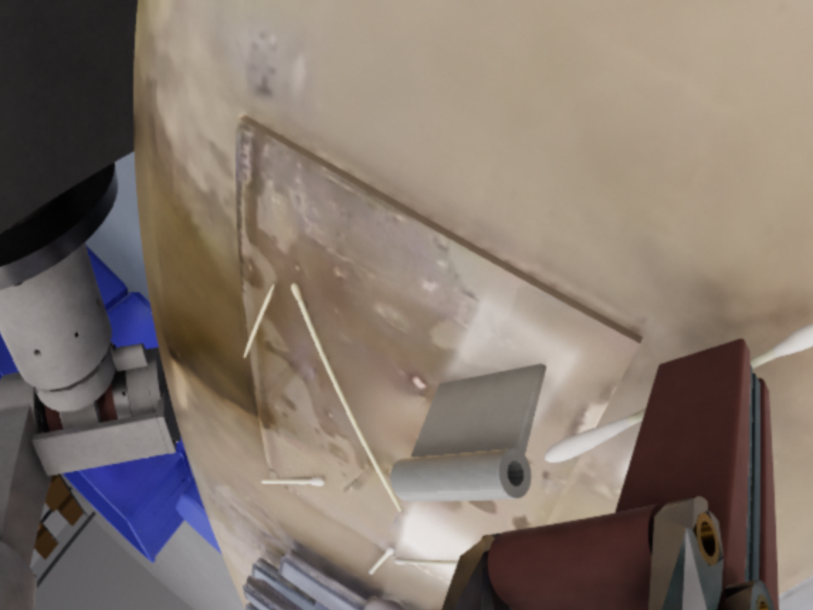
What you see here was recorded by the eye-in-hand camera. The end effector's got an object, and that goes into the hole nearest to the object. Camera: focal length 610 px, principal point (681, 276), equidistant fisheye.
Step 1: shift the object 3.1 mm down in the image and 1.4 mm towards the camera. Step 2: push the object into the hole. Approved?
No. Swing the object's tail end 16.7° down in the image and 14.6° towards the camera, pivoting on its leading end. Then make that move, and slide it straight in.
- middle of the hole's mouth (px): (515, 473)
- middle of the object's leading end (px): (545, 458)
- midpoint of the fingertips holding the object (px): (713, 386)
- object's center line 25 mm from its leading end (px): (638, 416)
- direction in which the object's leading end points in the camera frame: [-0.90, 0.44, 0.04]
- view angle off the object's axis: 68.7°
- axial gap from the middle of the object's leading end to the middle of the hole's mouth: 8.6 mm
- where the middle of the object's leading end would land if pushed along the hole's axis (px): (517, 460)
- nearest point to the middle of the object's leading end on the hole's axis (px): (543, 471)
